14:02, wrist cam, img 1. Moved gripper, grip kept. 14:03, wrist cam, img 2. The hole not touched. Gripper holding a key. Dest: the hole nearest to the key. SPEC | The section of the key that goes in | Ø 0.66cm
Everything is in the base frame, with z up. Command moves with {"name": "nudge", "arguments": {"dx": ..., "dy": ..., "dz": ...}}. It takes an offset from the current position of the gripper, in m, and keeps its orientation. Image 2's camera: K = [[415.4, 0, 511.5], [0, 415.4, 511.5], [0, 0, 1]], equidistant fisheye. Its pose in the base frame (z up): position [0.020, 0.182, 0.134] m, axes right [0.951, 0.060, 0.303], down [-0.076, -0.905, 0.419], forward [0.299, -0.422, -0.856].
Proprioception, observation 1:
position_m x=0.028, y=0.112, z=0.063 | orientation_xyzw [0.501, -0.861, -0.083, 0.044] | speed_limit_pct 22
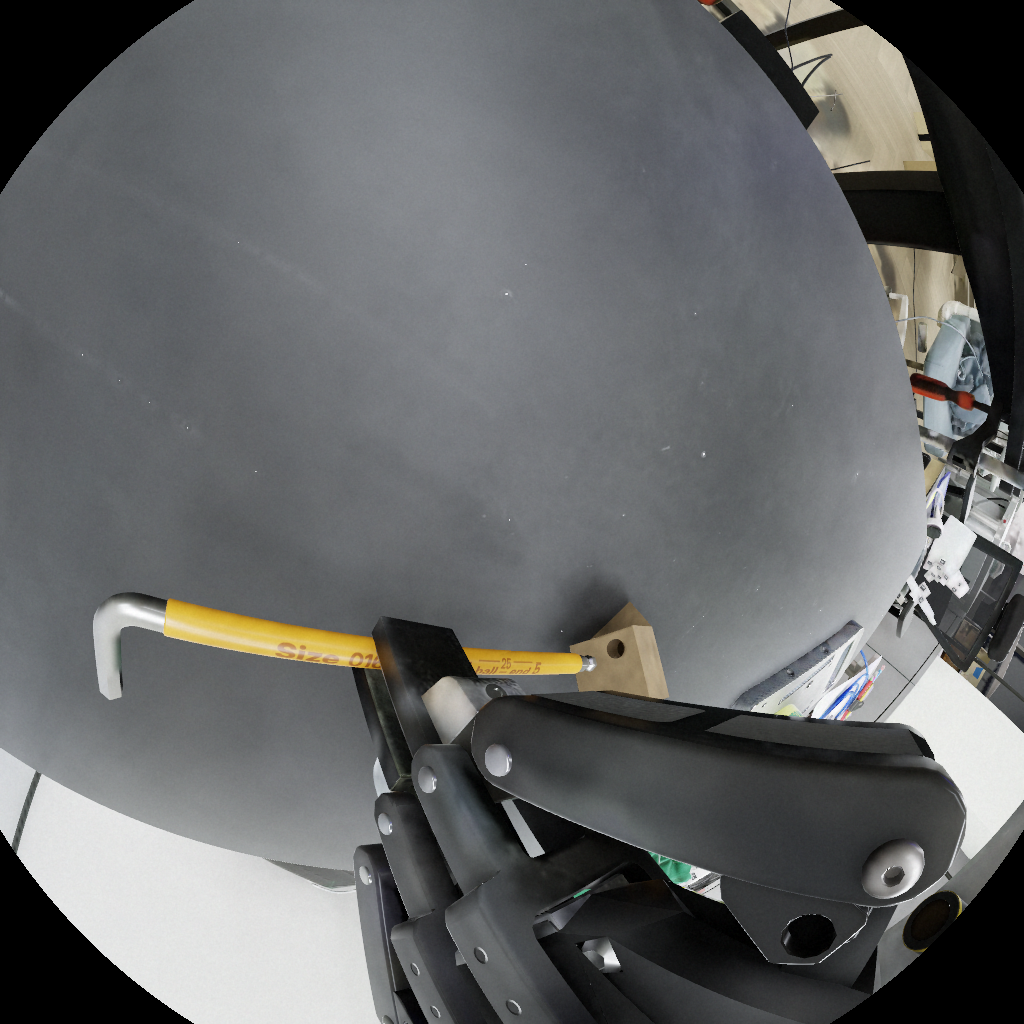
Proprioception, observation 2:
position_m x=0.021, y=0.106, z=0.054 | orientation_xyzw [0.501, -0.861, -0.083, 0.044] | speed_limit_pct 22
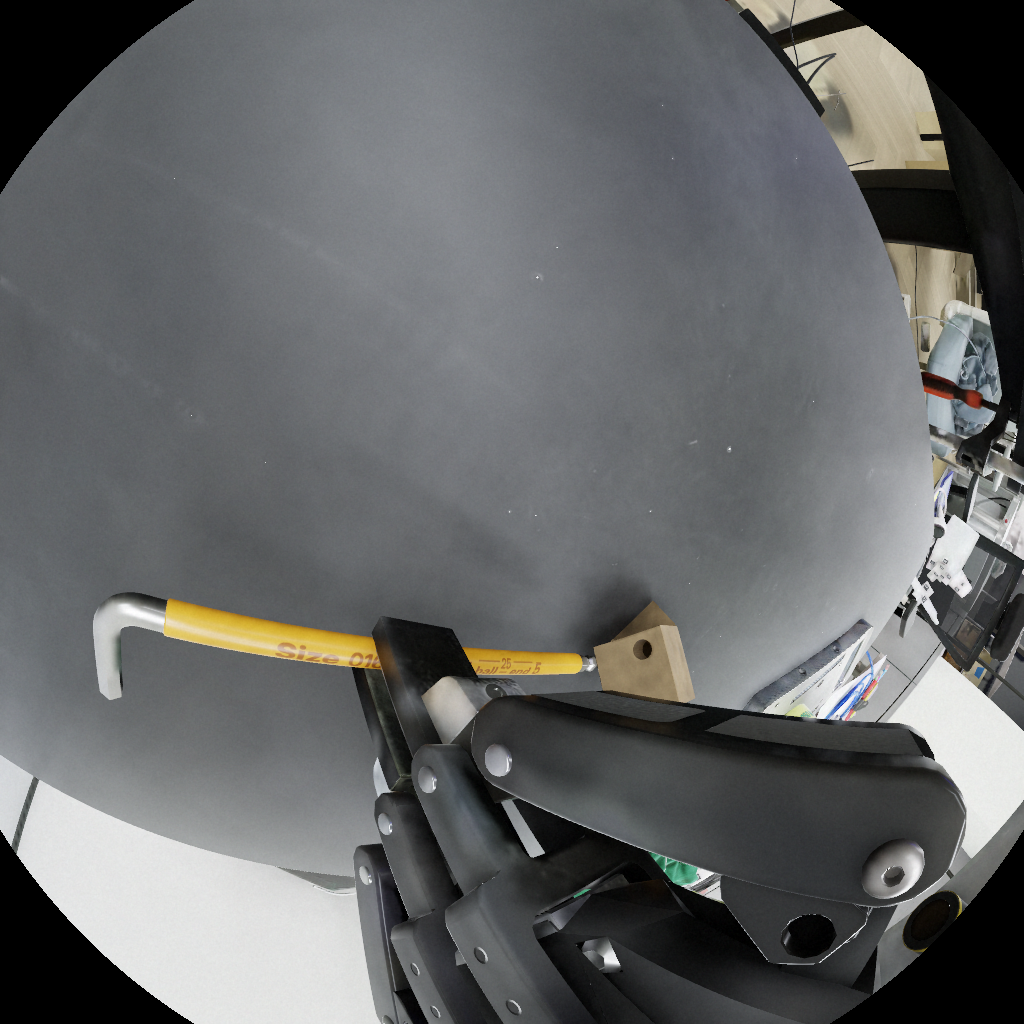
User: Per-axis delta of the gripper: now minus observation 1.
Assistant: x=-0.007, y=-0.006, z=-0.009
